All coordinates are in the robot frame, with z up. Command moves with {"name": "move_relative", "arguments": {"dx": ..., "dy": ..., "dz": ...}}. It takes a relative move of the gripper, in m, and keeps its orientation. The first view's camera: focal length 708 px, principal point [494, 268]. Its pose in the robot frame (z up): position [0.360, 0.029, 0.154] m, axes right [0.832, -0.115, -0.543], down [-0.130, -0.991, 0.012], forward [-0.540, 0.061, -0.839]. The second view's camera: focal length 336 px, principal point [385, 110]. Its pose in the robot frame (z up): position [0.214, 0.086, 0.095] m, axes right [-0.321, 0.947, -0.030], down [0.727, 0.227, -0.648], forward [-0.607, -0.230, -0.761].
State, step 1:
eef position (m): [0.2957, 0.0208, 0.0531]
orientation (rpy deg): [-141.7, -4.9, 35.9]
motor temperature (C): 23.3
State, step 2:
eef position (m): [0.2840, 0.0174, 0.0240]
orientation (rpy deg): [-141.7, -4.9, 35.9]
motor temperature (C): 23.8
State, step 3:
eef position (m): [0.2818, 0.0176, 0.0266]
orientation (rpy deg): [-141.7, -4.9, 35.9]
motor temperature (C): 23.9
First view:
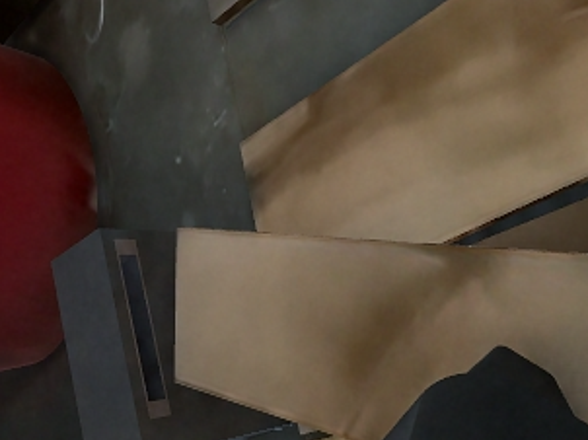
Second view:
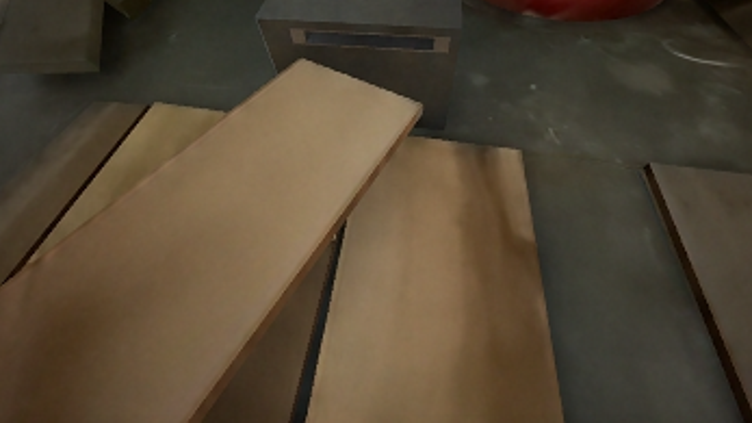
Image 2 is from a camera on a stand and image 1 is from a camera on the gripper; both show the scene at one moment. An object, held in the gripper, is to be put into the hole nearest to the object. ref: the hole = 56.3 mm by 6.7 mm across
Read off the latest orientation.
[-141.7, -4.9, 35.9]
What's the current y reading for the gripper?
0.0176 m
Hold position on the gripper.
{"name": "move_relative", "arguments": {"dx": 0.0000, "dy": 0.0000, "dz": 0.0000}}
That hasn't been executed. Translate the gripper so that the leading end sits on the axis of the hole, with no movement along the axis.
{"name": "move_relative", "arguments": {"dx": 0.0001, "dy": -0.0003, "dz": 0.0000}}
